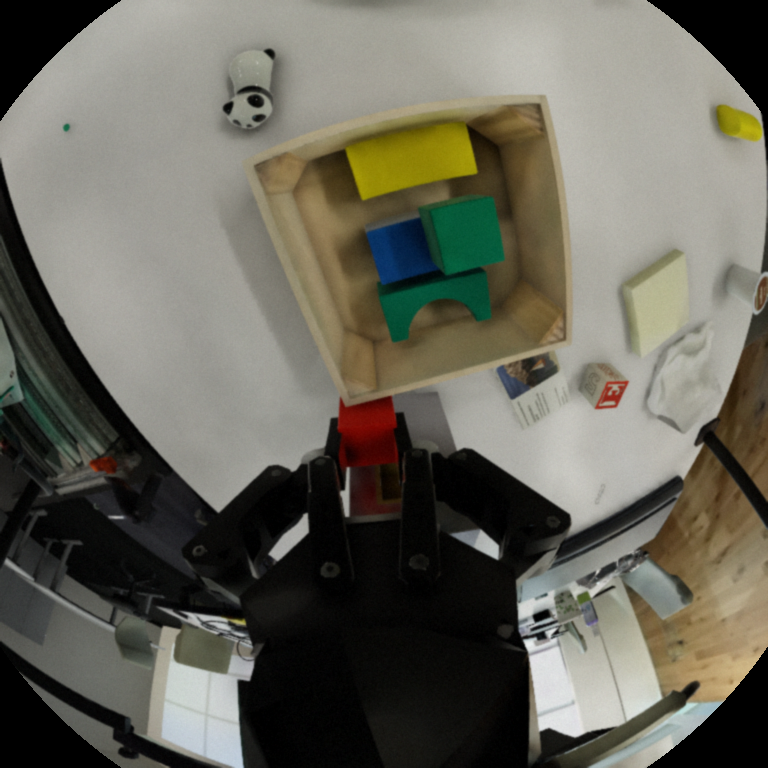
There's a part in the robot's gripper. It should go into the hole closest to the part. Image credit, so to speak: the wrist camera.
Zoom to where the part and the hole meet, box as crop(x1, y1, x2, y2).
crop(320, 380, 510, 570)
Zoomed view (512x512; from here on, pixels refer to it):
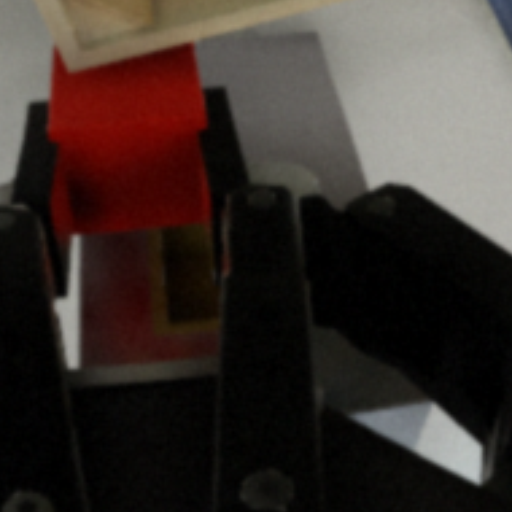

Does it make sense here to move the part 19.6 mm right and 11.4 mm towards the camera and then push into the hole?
Not yet. Tilt the part's rear end 4.7° towards the camera, pivoting on its leading end. Then make that move, and push it straight in.

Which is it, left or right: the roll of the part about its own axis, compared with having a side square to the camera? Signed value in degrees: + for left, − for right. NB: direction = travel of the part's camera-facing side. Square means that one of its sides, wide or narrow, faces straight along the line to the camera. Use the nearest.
1.5
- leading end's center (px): (135,182)
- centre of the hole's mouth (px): (231,257)
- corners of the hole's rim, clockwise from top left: (157,210), (288,197), (313,308), (166,323)
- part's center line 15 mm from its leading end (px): (129,128)
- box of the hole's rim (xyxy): [157, 197, 313, 323]
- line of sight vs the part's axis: 48.3°
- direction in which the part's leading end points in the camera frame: [0.05, 0.86, 0.51]
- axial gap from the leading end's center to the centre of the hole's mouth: 13.9 mm
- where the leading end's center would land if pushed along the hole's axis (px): (140,224)
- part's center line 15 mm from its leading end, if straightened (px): (129,132)
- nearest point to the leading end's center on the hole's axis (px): (231,216)
